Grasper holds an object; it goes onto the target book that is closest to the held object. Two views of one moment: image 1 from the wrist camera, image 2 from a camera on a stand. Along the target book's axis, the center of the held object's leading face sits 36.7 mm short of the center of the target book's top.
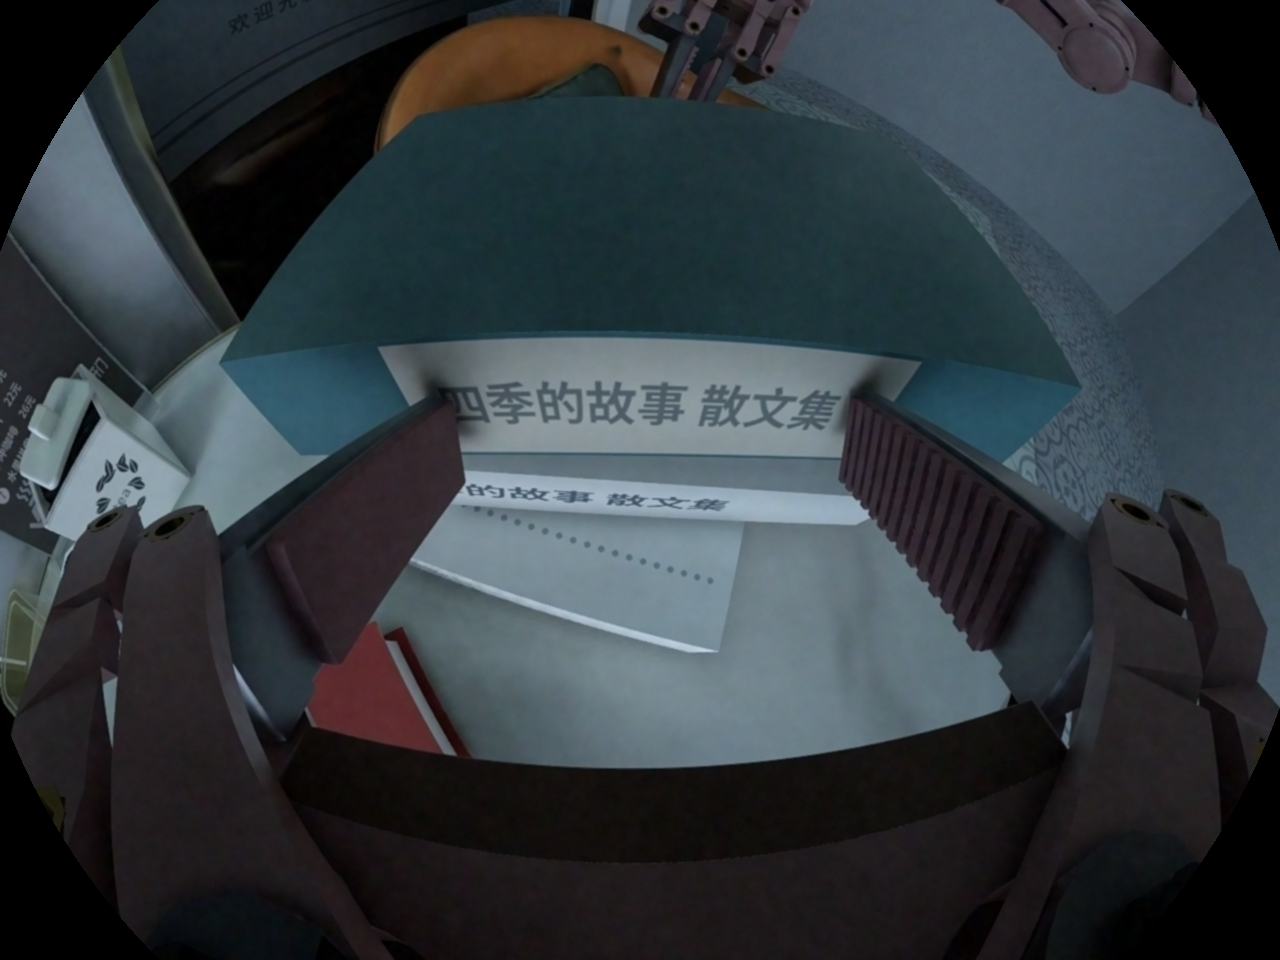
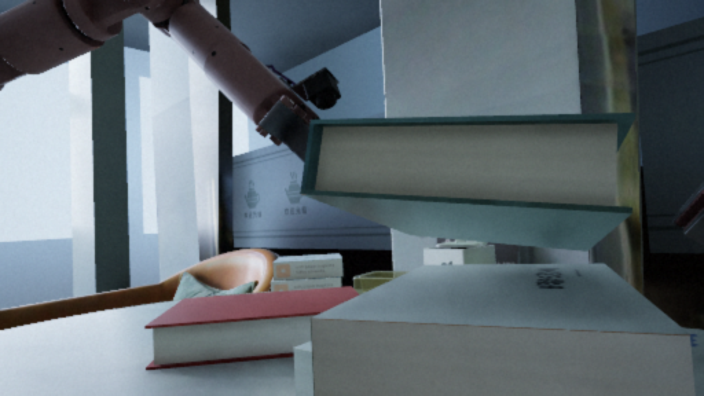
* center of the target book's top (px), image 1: [645, 312]
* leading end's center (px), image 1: [662, 269]
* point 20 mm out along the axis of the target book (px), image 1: [655, 280]
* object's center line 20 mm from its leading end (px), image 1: [667, 221]
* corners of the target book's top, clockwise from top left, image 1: [425, 192], [836, 251], [906, 500], [324, 461]
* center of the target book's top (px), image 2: [495, 283]
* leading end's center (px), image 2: [474, 229]
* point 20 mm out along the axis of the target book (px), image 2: [493, 253]
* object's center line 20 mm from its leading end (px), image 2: [477, 200]
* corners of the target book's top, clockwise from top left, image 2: [309, 318], [424, 264], [604, 263], [691, 334]
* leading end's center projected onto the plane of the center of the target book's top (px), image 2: [478, 283]
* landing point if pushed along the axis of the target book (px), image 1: [642, 332]
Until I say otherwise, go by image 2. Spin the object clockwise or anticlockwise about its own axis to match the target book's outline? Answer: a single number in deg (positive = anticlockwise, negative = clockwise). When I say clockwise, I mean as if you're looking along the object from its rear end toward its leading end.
0.6
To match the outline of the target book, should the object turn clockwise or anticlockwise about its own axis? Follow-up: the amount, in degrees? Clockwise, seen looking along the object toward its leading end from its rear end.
0.6 deg anticlockwise
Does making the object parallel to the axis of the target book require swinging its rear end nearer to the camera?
yes
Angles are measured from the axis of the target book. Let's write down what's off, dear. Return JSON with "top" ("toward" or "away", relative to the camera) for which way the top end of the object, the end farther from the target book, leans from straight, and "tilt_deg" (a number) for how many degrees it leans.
{"top": "away", "tilt_deg": 7.9}
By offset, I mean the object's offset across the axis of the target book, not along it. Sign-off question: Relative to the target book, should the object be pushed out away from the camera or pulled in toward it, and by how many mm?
In toward the camera, 2.9 mm
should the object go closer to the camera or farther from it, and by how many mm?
closer to the camera, 2.9 mm
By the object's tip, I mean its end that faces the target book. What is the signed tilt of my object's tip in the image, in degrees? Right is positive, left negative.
-8.0°
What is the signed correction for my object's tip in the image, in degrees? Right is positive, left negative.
8.0°
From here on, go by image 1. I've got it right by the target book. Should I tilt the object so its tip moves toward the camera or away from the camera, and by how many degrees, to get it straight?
Tip away from the camera, 4.9°
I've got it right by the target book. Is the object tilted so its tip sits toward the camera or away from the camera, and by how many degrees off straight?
Tip toward the camera, 4.9°
